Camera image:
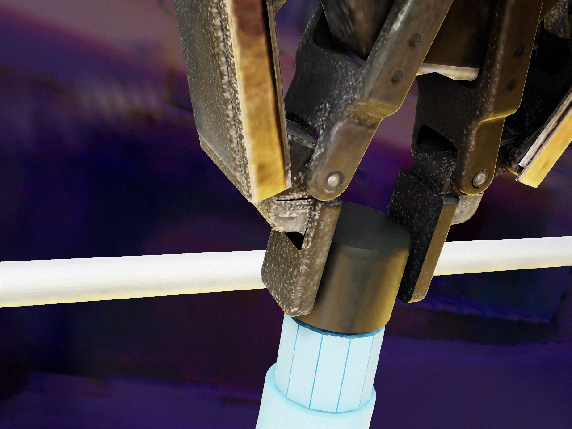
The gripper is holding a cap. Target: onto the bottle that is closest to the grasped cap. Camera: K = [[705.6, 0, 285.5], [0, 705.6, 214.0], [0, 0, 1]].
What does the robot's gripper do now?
Tilt the cap's top 2° left and 4° to the far side, pivoting on its bottom. Move the cap 1.6 mm right and 0.9 mm to the near side. Then slide it straight on.
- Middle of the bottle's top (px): [335, 313]
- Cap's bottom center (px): [332, 300]
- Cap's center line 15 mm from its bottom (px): [342, 258]
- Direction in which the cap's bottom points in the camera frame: [-0.18, 0.91, 0.37]
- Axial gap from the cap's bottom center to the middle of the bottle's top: 3.7 mm
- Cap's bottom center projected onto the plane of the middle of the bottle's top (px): [330, 311]
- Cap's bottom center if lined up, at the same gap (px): [337, 302]
